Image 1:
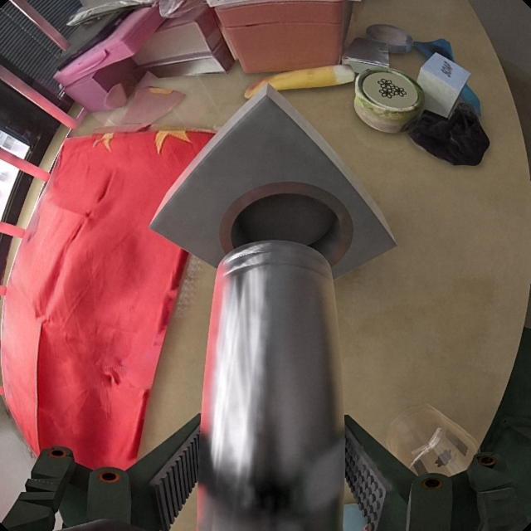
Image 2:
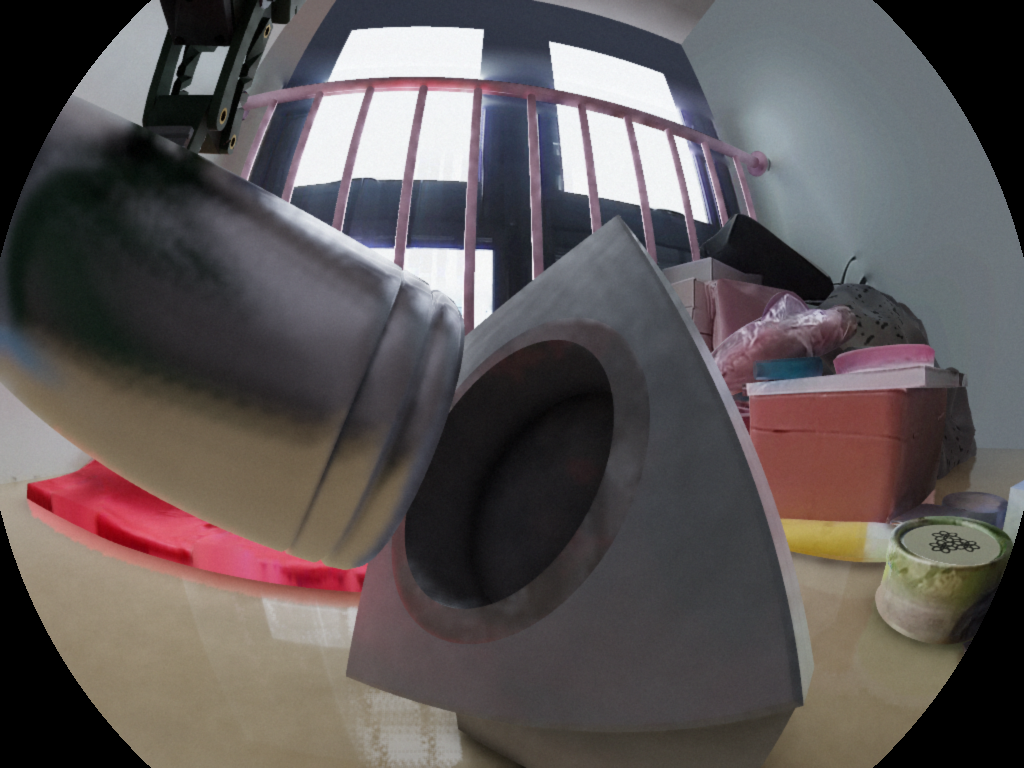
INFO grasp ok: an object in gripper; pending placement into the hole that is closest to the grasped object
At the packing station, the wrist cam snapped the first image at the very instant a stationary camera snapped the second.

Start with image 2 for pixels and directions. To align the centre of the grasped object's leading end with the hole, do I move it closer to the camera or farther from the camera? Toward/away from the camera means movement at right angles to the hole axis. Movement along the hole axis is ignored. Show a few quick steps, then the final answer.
Image 2: leading end at (390, 431), hole at (485, 460)
Image 1: leading end at (274, 273), hole at (286, 240)
Let g be the gap along the axis, d the offset away from image 2's camera, and s the offset downward in image 2
s ≈ 5.1 mm
In image 2 it looks 21.3 mm out along the axis: 0.85 g + 0.52 d - 0.02 s = 21.3
In image 1 it looks -7.8 mm across the axis (right is positive): -1.0 d + 0.03 s = -7.8
Solving: g = 20.3 mm, d = 8.0 mm
Answer: Closer

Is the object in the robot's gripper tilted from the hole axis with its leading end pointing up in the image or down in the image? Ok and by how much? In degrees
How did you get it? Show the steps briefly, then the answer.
Leading end at (390, 431)
50 mm back along its center line: (188, 330)
If it were straight, that would be at (202, 302)
The difference has a component of 31.1 px down in the image
At about 4.91 px/mm, that's 31.1 / 4.91 = 6.3 mm
Its tail end leans asin(6.3 / 50) = 7° that way, so its leading end points up in the image
Answer: 7° up
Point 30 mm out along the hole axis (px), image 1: (288, 280)
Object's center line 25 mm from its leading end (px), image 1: (274, 314)
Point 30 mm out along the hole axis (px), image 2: (371, 390)
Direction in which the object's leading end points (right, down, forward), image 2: [0.76, 0.42, 0.49]
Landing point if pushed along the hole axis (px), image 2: (460, 471)
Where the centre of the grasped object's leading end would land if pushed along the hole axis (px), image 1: (274, 247)

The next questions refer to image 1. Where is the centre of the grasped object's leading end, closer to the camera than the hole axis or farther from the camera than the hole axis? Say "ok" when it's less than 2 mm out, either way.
Farther

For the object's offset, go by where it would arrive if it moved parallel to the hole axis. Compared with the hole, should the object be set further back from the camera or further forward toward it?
Further forward
